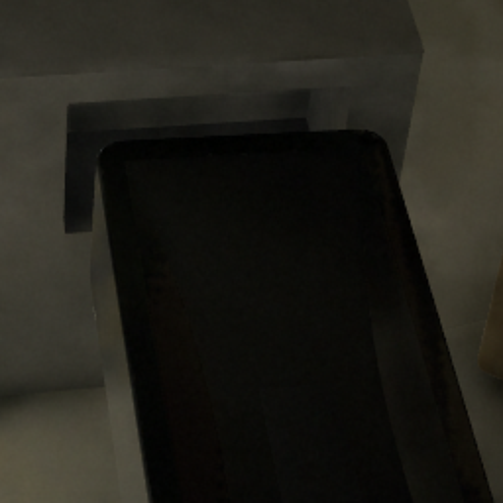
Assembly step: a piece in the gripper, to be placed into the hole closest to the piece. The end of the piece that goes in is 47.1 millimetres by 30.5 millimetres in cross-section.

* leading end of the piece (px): (232, 199)
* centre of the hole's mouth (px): (205, 161)
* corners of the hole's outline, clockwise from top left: (66, 103), (352, 85), (333, 214), (63, 233)
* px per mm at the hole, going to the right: 5.9
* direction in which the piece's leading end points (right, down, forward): [-0.15, -0.69, 0.71]

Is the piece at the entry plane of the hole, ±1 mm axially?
no
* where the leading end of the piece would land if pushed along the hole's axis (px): (218, 139)
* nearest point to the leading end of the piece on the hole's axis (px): (218, 221)
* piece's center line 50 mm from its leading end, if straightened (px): (287, 445)

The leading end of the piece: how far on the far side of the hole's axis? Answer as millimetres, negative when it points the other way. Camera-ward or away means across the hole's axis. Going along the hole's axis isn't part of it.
-4.4

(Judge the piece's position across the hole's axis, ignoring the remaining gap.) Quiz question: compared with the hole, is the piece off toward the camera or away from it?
Toward it

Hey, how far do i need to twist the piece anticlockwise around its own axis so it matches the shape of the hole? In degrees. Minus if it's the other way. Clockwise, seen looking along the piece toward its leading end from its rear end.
0.6

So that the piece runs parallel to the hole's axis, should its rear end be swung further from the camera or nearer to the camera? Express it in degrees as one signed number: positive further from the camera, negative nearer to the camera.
1.1

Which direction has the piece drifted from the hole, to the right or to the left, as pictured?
It has drifted to the right.

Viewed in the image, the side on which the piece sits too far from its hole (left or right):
Right
